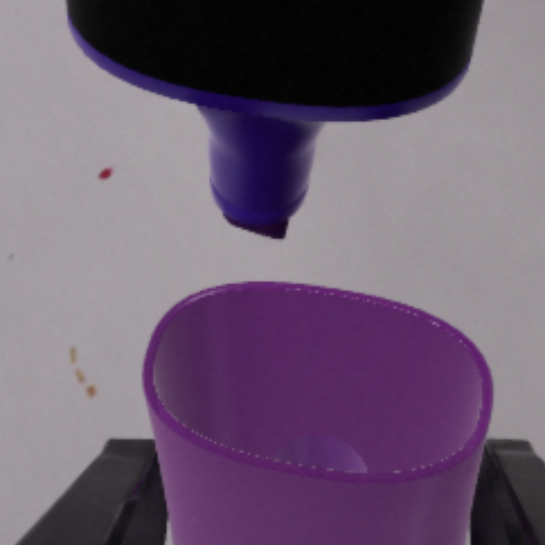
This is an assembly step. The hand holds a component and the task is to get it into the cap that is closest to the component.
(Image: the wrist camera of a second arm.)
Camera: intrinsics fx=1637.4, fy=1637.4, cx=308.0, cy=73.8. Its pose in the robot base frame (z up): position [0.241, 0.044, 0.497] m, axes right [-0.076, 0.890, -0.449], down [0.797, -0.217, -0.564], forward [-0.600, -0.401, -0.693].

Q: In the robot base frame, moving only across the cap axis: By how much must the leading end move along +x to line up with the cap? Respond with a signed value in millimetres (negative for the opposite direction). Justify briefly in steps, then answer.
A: Move right ≈ 4.4 mm, along [-0.11, 0.89, -0.45]
Move to the far side ≈ -12.0 mm, along [-0.99, -0.12, 0.00]
x: 4.4 × -0.11 + -12.0 × -0.99 = 11.4 mm
So: 11.4

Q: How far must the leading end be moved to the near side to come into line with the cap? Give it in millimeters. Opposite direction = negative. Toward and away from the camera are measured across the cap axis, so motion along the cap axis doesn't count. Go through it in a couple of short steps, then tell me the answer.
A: Leading end at [256, 232], cap at [317, 376]
Gap along the axis ≈ 2.2 mm
Pushed straight in, it lands at [257, 247]
Its miss has a component of 131.0 px to the far side
Scale that way ≈ 10.9 px/mm
Offset = 131.0 / 10.9 = 12.0 mm
So: 12.0

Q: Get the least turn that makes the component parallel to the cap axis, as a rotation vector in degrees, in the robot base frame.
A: [4, 0, 0]

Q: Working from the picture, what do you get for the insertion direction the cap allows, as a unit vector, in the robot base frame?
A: [0.05, -0.44, -0.90]

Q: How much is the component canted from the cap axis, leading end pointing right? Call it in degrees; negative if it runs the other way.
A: -4

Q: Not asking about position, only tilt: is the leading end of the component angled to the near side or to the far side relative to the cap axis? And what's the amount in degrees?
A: Far side, 1°

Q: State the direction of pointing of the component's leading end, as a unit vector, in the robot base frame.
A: [0.05, -0.51, -0.86]

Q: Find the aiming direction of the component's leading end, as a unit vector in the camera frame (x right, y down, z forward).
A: [-0.07, 0.63, 0.77]

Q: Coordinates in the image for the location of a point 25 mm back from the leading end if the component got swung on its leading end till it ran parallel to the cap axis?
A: [246, 25]

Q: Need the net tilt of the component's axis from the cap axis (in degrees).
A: 4°
